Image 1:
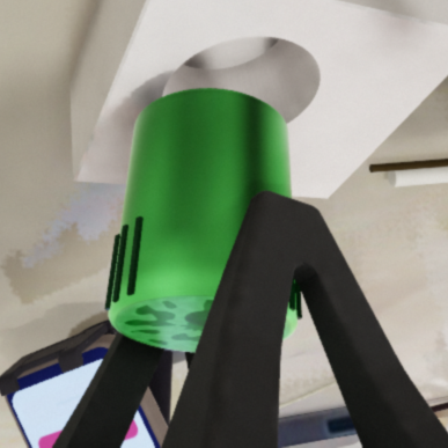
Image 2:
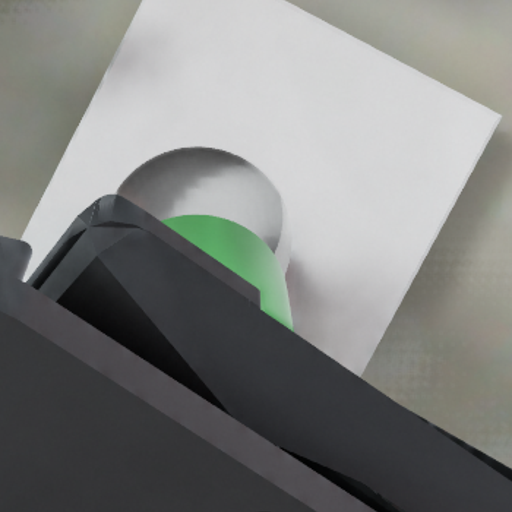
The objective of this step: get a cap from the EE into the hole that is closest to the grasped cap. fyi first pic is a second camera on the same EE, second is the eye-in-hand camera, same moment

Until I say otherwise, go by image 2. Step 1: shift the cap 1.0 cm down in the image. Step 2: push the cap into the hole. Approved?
Not yet. That move goes the wrong way. Swing the cap's rear end 12 degrees up in the image, pivoting on its leading end. Shift the cap 1.0 cm up in the image. Then guide it straight in.
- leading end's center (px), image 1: [211, 135]
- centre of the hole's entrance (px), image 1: [241, 94]
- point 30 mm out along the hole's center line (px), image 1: [268, 198]
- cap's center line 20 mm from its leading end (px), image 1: [207, 210]
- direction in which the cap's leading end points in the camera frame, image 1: [0.03, -0.80, 0.60]
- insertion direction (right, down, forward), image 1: [-0.17, -0.78, 0.60]
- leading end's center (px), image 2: [196, 298]
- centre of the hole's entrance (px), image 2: [197, 241]
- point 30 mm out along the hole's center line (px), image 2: [195, 273]
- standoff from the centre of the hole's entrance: 1.1 cm
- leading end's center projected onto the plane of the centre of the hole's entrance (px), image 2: [196, 285]
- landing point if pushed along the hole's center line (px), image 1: [204, 101]
